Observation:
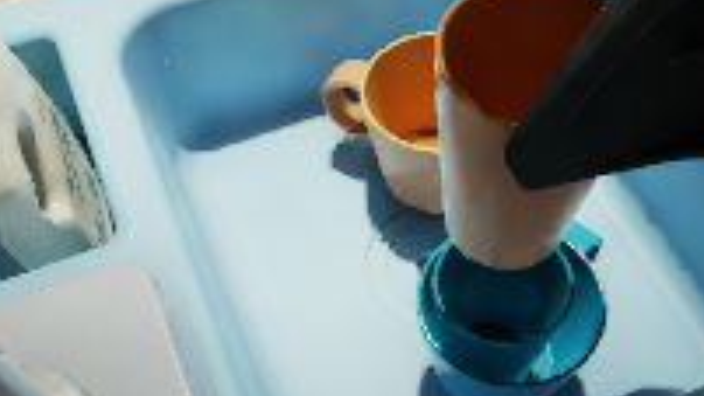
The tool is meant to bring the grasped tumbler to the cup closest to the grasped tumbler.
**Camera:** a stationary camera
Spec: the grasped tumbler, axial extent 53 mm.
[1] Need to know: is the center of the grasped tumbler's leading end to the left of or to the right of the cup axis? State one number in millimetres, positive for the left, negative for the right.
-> 3.3
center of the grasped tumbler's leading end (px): (504, 220)
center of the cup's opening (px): (503, 281)
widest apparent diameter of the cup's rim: 132 px
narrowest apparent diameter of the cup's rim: 112 px
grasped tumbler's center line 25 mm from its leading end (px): (520, 152)
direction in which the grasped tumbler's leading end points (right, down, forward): [-0.03, 0.42, 0.91]
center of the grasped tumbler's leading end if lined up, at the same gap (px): (516, 227)
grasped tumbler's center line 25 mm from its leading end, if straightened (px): (518, 152)
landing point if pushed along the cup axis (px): (493, 275)
